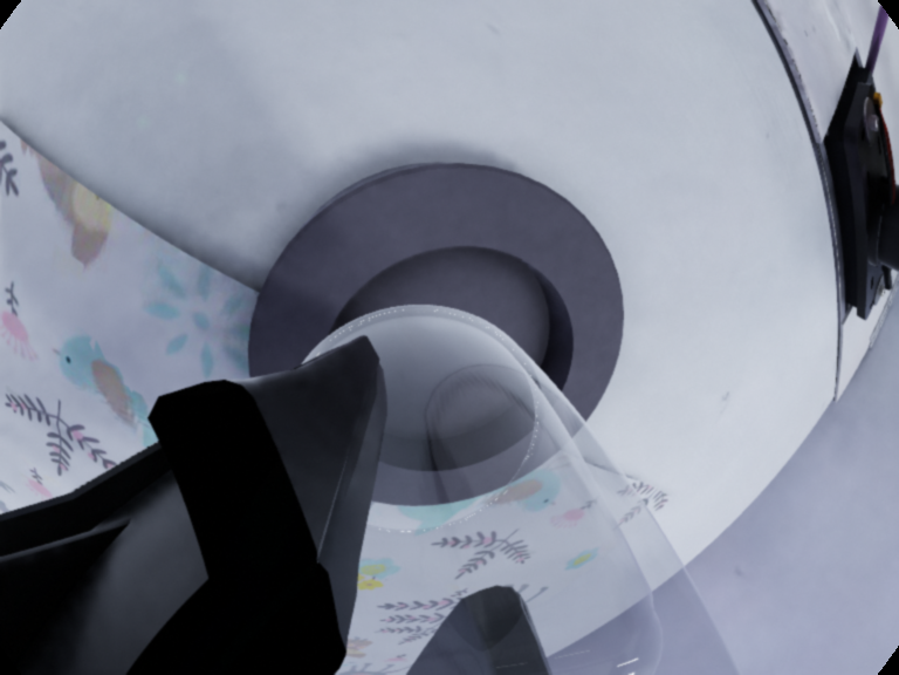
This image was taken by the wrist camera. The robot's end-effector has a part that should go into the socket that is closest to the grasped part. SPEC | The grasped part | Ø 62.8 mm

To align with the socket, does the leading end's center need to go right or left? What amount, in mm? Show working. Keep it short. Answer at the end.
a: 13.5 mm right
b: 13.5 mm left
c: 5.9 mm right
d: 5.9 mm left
Leading end at (417, 437), socket at (456, 378)
Gap along the axis ≈ 10.3 mm
Pushed straight in, it lands at (410, 411)
Its miss has a component of 53.7 px left
Scale that way ≈ 3.99 px/mm
Offset = 53.7 / 3.99 = 13.5 mm
Final answer: a
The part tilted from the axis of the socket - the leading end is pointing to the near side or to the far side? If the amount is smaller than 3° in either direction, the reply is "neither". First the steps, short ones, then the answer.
If it were straight, the part would be seen about 43° from end-on
It's seen about 31° from end-on
Its rear end leans 43 - 31 = 12° to the near side, so its leading end points to the far side
Final answer: far side
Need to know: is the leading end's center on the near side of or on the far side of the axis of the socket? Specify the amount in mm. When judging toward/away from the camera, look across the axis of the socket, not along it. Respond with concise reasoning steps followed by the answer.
Leading end at (417, 437), socket at (456, 378)
Gap along the axis ≈ 10.3 mm
Pushed straight in, it lands at (410, 411)
Its miss has a component of 16.9 px to the far side
Scale that way ≈ 3.17 px/mm
Offset = 16.9 / 3.17 = 5.3 mm
Final answer: 5.3 mm to the far side
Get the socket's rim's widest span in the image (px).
259
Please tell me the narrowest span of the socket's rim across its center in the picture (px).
215
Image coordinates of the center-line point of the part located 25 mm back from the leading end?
(436, 507)
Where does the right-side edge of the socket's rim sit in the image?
(573, 335)
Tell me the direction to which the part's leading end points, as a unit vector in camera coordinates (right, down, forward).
[-0.21, -0.26, 0.94]
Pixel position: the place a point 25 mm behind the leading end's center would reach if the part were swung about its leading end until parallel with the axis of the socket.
(440, 524)
